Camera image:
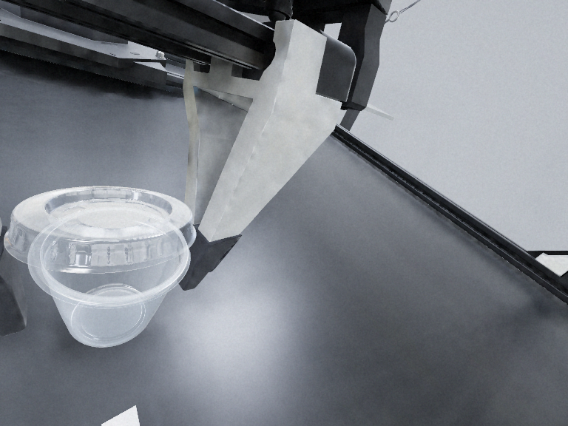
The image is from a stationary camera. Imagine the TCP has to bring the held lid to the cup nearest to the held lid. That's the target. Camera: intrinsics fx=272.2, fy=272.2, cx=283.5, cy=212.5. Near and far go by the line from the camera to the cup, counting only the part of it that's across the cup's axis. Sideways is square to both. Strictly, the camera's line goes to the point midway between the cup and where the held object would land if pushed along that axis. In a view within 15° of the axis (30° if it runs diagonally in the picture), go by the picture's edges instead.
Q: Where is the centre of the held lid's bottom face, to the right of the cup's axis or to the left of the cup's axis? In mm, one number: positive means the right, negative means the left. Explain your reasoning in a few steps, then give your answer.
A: Lower end at (114, 230), cup at (121, 246)
Gap along the axis ≈ 6.9 mm
Pushed straight on, it lands at (113, 246)
Its miss has a component of 7.8 px to the left
Scale that way ≈ 3.69 px/mm
Offset = 7.8 / 3.69 = 2.1 mm
Answer: -2.1
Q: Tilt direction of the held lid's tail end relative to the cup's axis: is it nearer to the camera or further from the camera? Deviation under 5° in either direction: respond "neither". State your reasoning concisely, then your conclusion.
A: Lower end at (114, 230)
10 mm back along its center line: (115, 198)
If it were straight, that would be at (117, 203)
The difference has a component of 5.7 px further from the camera
At about 2.05 px/mm, that's 5.7 / 2.05 = 2.8 mm
Its tail end leans asin(2.8 / 10) = 16° that way, so its lower end points nearer to the camera
Answer: further
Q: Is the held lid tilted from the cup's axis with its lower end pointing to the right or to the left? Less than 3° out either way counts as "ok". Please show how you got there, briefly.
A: Lower end at (114, 230)
10 mm back along its center line: (115, 198)
If it were straight, that would be at (117, 203)
The difference has a component of 3.2 px to the left
At about 4.08 px/mm, that's 3.2 / 4.08 = 0.8 mm
Its tail end leans asin(0.8 / 10) = 5° that way, so its lower end points to the right
Answer: right
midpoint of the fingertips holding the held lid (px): (115, 303)
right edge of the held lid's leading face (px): (195, 230)
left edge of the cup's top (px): (29, 243)
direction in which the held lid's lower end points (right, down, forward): [-0.20, 0.93, 0.31]
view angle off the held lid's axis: 65°
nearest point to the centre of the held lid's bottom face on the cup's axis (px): (123, 230)
